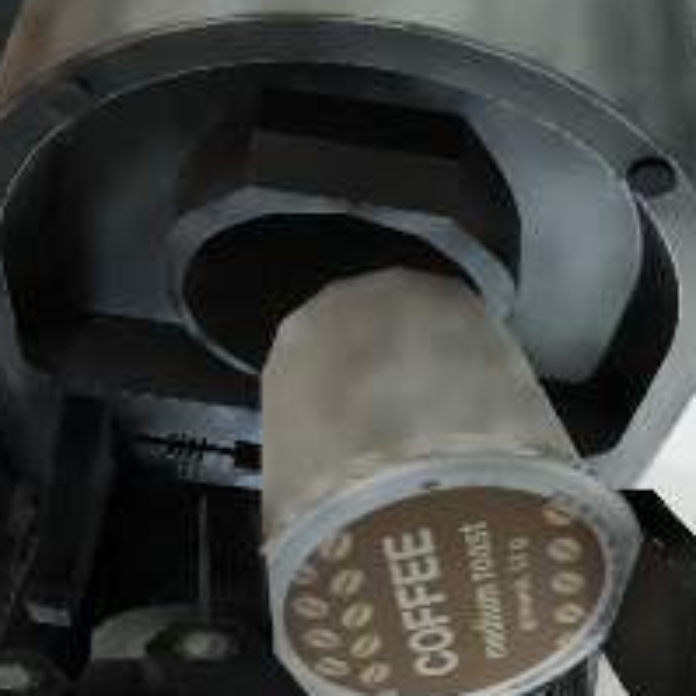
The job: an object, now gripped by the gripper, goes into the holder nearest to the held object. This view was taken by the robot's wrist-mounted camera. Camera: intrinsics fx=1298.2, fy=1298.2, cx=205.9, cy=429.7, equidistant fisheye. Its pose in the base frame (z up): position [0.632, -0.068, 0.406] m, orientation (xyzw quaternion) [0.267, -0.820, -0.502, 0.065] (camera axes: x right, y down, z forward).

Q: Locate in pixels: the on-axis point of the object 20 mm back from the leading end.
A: (412, 462)
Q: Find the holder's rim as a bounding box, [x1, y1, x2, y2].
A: [183, 210, 485, 389]
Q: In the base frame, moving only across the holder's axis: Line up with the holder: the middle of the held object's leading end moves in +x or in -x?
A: +x
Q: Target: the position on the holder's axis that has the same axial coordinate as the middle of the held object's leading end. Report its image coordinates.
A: (326, 357)
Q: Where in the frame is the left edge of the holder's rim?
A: (183, 289)
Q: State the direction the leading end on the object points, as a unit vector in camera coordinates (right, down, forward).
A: [-0.07, -0.69, 0.72]
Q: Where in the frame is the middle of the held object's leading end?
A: (386, 365)
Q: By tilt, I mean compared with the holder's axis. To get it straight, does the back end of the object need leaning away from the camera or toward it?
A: Away from the camera
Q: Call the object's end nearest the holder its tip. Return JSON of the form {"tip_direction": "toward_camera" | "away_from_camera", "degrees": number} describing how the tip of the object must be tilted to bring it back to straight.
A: {"tip_direction": "toward_camera", "degrees": 16}
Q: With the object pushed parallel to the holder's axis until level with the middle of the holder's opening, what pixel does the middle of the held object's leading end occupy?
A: (392, 314)
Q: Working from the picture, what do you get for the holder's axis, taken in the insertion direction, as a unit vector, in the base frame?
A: [0.00, 0.00, -1.00]
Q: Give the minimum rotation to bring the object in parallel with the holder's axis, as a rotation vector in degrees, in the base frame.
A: [-21, 3, 0]
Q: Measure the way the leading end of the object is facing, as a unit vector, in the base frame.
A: [0.05, 0.36, -0.93]
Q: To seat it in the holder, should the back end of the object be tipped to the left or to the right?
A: left
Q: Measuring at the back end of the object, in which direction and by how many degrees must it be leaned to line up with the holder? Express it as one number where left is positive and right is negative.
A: +14°
